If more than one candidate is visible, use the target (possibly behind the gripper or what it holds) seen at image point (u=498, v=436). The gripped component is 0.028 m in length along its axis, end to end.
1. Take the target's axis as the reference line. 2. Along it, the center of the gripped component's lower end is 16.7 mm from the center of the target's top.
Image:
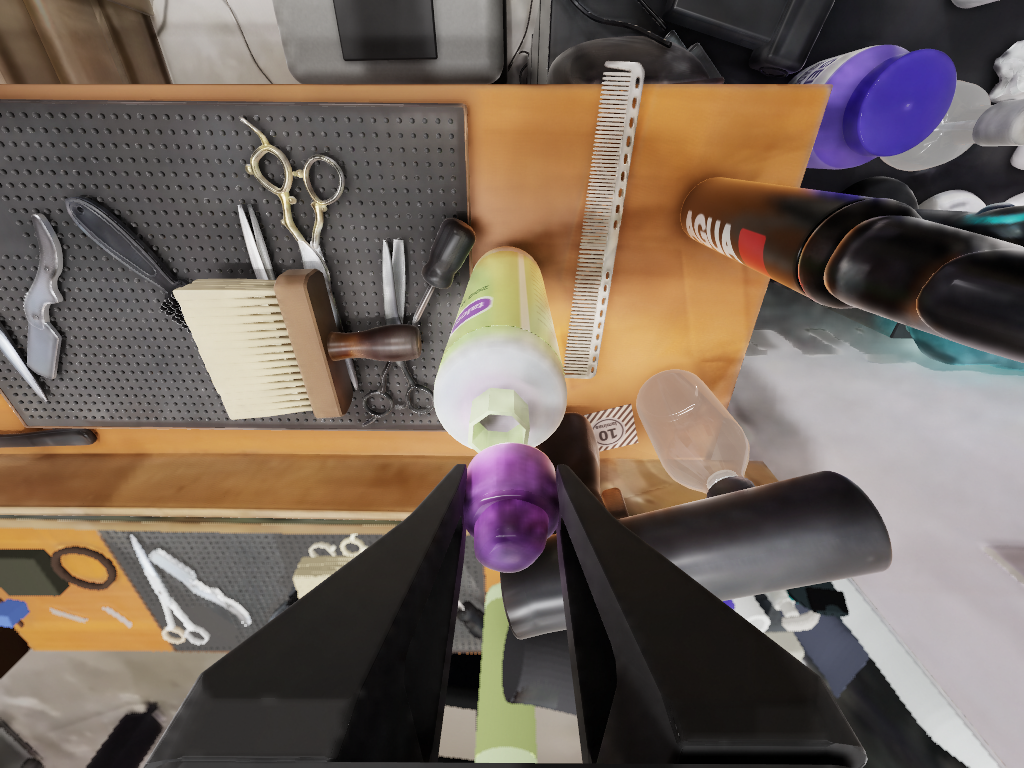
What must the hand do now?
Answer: Tilt the gripped component's tail end 3 degrees toward the camera, pivoting on its leading end. Shift the gripped component 4.5 mm left and 1.5 mm toward the camera. Then slide it straight on.
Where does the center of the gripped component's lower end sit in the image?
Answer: (510, 474)
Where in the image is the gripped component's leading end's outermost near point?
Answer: (512, 440)
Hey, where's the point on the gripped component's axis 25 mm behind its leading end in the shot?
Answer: (511, 545)
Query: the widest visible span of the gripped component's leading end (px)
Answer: 88 px
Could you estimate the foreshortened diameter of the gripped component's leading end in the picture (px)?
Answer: 63 px
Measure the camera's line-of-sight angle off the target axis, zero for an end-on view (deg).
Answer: 38 degrees
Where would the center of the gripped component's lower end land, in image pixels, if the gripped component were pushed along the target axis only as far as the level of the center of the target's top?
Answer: (511, 440)
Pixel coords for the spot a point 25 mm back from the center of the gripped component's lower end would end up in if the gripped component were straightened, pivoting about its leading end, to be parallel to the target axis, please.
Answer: (510, 541)
